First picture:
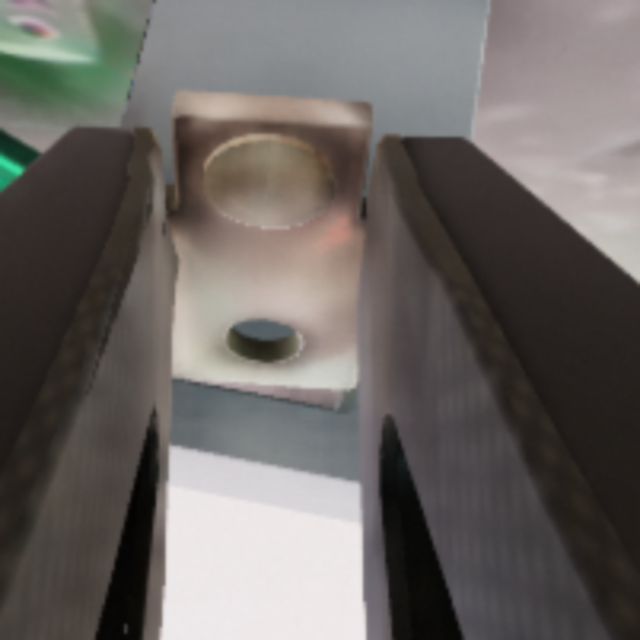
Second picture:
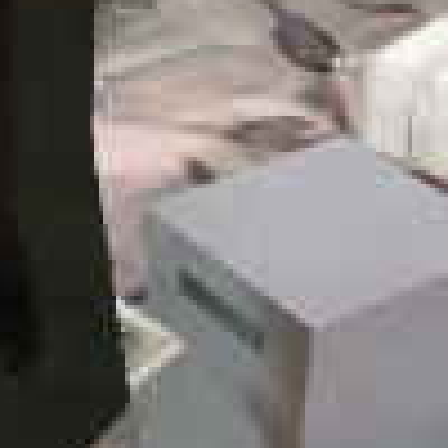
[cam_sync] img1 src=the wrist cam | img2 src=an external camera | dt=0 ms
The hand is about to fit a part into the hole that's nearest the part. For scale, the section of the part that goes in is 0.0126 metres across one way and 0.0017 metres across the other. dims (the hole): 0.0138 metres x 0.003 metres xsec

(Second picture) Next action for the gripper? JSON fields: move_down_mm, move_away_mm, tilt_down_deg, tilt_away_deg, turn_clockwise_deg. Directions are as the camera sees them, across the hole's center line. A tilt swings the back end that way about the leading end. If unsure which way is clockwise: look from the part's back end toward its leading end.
{"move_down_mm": 2.0, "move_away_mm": 0.6, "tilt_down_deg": -16, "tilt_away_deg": -11, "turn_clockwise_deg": 7}
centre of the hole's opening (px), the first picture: [255, 374]
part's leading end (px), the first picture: [262, 374]
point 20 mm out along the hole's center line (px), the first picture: [254, 305]
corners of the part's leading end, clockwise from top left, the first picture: [171, 357], [354, 370], [354, 392], [168, 379]
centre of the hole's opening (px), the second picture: [219, 310]
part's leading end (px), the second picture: [147, 320]
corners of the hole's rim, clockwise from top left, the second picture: [183, 271], [259, 329], [257, 350], [182, 292]
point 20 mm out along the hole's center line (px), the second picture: [74, 369]
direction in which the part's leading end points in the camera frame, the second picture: [0.76, -0.59, 0.26]
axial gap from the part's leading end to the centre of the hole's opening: 9.6 mm
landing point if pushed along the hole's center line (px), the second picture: [215, 293]
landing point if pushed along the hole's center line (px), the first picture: [261, 400]

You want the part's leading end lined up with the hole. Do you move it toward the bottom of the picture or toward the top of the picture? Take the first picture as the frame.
up
